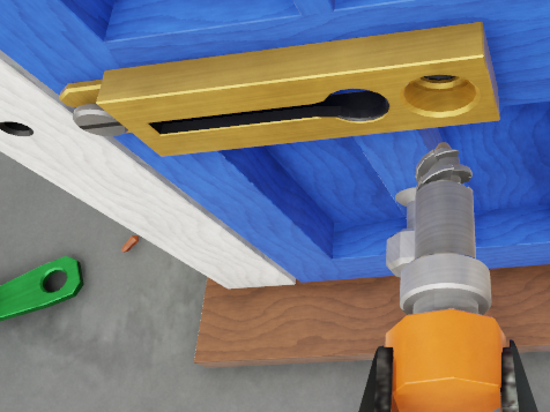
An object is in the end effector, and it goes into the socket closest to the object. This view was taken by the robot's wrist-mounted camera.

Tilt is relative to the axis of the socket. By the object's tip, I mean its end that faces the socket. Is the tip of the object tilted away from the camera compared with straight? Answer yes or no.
yes

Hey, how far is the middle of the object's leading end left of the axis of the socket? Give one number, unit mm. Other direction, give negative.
-0.6

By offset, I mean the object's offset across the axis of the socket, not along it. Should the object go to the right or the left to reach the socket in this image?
The left

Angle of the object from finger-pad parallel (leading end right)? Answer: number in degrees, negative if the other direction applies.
0.9

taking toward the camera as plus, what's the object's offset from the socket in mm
+9.1 mm

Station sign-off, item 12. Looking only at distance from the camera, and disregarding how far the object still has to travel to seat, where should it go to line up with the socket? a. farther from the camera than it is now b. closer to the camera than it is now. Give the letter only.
a

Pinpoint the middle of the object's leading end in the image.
[443, 144]

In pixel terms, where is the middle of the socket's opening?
[439, 95]

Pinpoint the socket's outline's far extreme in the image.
[440, 114]

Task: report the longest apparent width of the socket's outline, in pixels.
72

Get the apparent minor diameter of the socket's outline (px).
38

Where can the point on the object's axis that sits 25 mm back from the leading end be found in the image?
[444, 244]

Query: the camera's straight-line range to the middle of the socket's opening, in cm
16.9 cm

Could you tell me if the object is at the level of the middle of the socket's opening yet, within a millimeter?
no

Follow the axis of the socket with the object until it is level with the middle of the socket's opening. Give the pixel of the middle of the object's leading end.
[442, 75]

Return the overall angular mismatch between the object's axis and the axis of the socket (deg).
10.3
